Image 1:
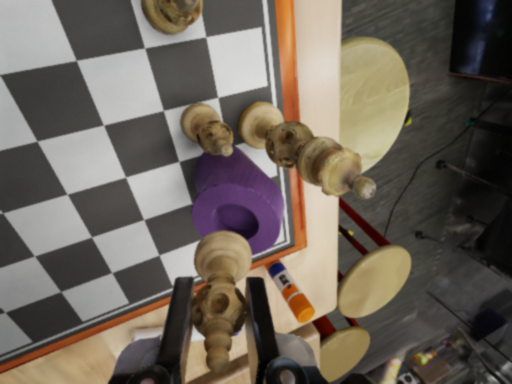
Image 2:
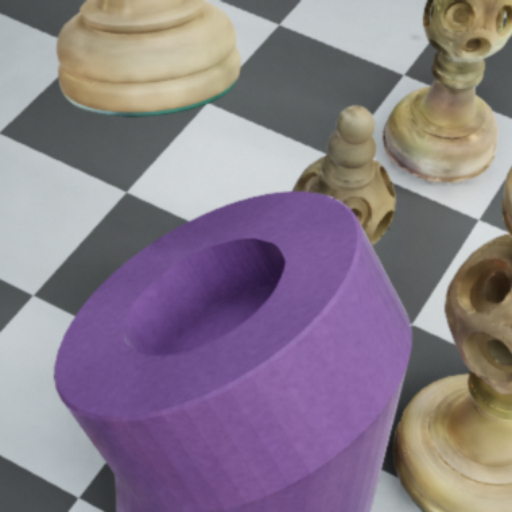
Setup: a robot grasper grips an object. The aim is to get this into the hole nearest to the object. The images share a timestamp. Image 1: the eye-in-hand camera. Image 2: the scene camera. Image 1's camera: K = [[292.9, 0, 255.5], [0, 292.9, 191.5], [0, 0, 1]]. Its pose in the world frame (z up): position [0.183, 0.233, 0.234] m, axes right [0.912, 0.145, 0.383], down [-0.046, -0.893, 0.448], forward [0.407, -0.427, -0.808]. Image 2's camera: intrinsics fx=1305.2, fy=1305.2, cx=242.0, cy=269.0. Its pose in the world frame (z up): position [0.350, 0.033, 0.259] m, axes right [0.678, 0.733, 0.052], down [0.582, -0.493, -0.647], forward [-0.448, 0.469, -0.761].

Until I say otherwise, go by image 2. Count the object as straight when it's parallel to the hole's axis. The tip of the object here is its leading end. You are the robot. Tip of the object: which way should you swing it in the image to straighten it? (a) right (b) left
a

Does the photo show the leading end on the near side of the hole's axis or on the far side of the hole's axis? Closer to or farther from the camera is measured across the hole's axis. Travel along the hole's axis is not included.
Far side

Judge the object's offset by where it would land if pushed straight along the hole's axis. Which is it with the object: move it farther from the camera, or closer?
Move it closer to the camera, 2 mm.
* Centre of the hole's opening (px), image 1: [234, 223]
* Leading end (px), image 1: [223, 253]
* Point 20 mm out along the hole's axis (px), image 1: [226, 244]
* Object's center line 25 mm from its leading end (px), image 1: [221, 282]
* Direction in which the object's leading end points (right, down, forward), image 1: [-0.07, -0.31, 0.95]
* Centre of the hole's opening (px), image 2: [202, 295]
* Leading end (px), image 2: [151, 83]
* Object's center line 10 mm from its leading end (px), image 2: [144, 24]
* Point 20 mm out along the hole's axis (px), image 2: [146, 204]
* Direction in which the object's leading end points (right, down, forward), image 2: [0.08, 0.87, 0.49]
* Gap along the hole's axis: 37 mm
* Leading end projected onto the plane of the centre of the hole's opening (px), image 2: [253, 258]
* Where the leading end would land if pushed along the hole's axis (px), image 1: [240, 211]

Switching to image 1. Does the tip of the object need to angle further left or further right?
Further right

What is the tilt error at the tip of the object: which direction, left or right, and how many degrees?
Left, 8.9°

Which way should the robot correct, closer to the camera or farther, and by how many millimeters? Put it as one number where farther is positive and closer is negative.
+11 mm

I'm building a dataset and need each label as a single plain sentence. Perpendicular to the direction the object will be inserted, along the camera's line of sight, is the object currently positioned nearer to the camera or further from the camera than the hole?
It is positioned nearer to the camera.

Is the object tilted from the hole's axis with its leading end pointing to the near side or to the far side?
Far side

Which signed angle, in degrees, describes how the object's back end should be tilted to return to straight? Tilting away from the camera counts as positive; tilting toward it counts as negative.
+20.1°
